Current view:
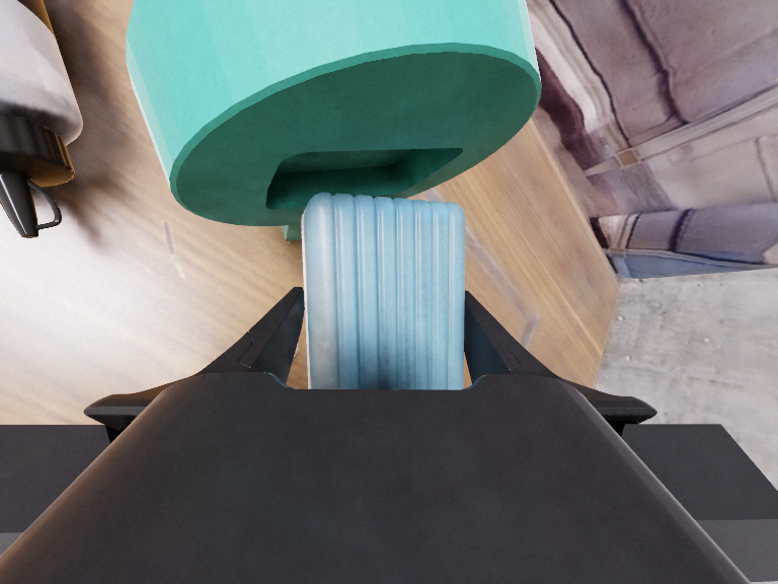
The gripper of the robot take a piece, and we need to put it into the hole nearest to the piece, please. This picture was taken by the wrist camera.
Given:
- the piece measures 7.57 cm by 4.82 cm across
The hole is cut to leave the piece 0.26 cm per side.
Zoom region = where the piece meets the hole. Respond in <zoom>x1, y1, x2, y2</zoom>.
<zoom>190, 130, 520, 460</zoom>
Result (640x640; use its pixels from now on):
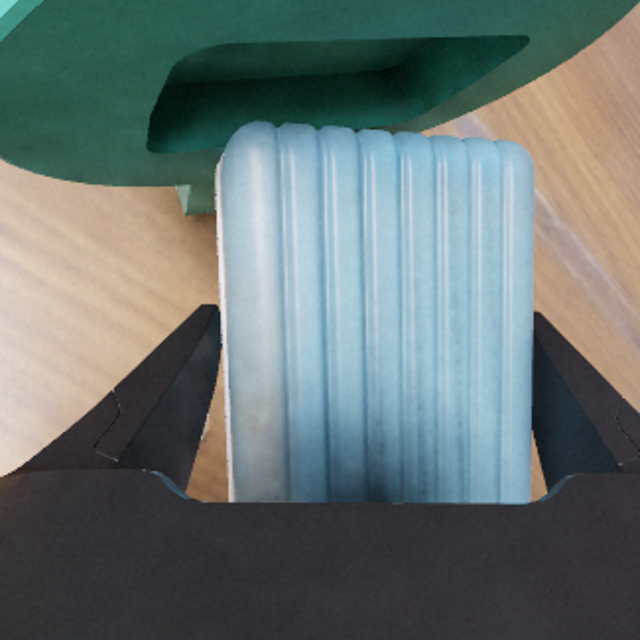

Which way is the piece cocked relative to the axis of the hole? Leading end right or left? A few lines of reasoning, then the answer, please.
Leading end at (368, 144)
50 mm back along its center line: (372, 337)
If it were straight, that would be at (420, 329)
The difference has a component of 47.9 px left
At about 3.74 px/mm, that's 47.9 / 3.74 = 12.8 mm
Its tail end leans asin(12.8 / 50) = 15° that way, so its leading end points right
Answer: right

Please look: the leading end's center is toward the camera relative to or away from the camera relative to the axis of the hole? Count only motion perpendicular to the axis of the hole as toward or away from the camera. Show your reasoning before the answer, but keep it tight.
Leading end at (368, 144), hole at (338, 97)
Gap along the axis ≈ 8.6 mm
Pushed straight in, it lands at (359, 110)
Its miss has a component of 18.5 px away from the camera
Scale that way ≈ 1.22 px/mm
Offset = 18.5 / 1.22 = 15.2 mm
Answer: away

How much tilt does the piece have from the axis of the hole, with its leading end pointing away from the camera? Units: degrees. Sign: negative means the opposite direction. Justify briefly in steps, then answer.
If it were straight, the piece would be seen about 79° from end-on
It's seen about 77° from end-on
Its tail end leans 79 - 77 = 2° toward the camera, so its leading end points away from the camera
Answer: 2

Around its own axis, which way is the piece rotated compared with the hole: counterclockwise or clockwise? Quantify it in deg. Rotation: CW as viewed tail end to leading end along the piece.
counterclockwise, 12°

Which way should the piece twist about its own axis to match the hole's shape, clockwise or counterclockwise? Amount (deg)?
clockwise, 12°

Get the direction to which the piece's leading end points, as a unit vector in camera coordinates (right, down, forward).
[-0.01, -1.00, -0.09]
